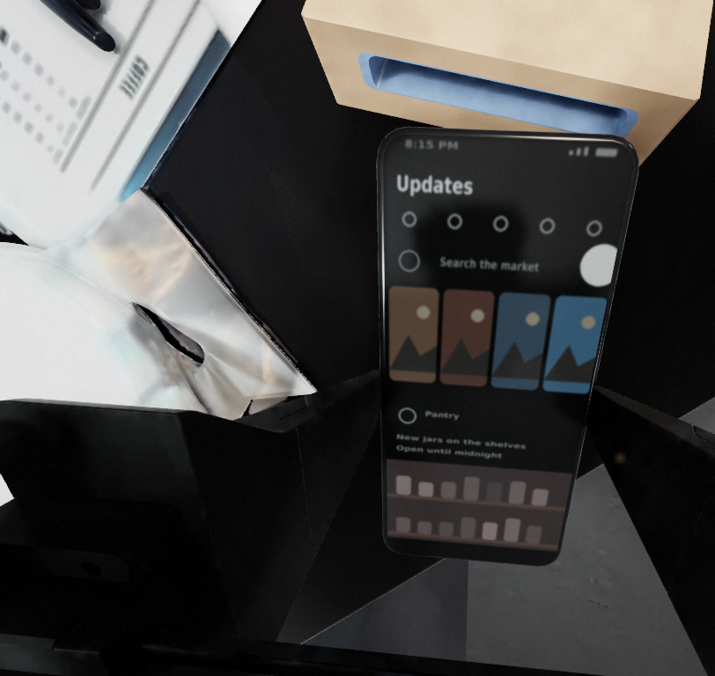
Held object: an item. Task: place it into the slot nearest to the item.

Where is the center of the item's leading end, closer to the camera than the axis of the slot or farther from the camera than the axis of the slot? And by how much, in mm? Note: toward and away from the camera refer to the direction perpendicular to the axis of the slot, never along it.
closer, 1.6 mm

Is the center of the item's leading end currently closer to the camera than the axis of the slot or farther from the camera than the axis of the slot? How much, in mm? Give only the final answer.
closer, 1.6 mm

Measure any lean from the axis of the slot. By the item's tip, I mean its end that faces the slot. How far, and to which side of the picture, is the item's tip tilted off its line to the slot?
11° to the left

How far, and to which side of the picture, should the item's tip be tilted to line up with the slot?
11° to the right

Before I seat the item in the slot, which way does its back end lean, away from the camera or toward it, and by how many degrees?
Away from the camera, by 24 degrees.

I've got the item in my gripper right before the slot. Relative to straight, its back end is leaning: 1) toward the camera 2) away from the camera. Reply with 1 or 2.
2

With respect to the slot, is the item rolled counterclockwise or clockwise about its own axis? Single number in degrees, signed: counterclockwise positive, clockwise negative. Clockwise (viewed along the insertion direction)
0
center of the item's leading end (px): (507,133)
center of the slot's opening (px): (494,98)
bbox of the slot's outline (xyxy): [366, 53, 632, 140]
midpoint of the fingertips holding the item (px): (479,391)
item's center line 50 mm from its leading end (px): (491,305)
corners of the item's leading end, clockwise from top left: (389,123), (632,132), (618,143), (396,134)
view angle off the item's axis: 71°
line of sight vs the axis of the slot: 42°
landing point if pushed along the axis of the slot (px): (515,99)
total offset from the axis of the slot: 6.3 mm
